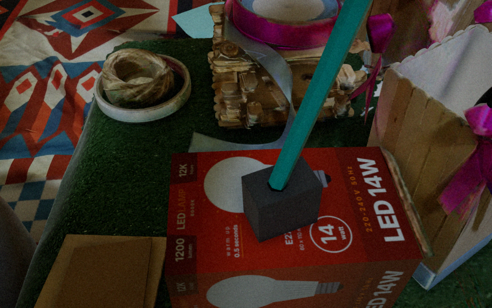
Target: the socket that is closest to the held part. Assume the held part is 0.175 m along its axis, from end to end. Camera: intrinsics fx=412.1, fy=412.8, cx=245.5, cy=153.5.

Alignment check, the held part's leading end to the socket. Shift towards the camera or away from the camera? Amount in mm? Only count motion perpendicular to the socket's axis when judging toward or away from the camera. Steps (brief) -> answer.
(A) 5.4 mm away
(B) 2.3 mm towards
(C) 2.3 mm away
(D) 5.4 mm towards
Leading end at (276, 184), socket at (277, 184)
Gap along the axis ≈ 2.6 mm
Pushed straight in, it lands at (276, 188)
Its miss has a component of 4.1 px towards the camera
Scale that way ≈ 1.8 px/mm
Offset = 4.1 / 1.8 = 2.3 mm
Answer: C

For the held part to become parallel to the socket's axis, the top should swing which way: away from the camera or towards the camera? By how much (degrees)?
Towards, 5 degrees

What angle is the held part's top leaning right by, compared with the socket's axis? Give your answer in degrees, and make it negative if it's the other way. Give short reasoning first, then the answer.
Leading end at (276, 184)
50 mm back along its center line: (318, 90)
If it were straight, that would be at (279, 92)
The difference has a component of 39.6 px right
At about 2.91 px/mm, that's 39.6 / 2.91 = 13.6 mm
Its top leans asin(13.6 / 50) = 16° that way, so its leading end points left
Answer: 16

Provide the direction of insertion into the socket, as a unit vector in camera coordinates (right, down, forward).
[0.03, 0.68, 0.73]

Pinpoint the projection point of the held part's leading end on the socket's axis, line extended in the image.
(277, 180)
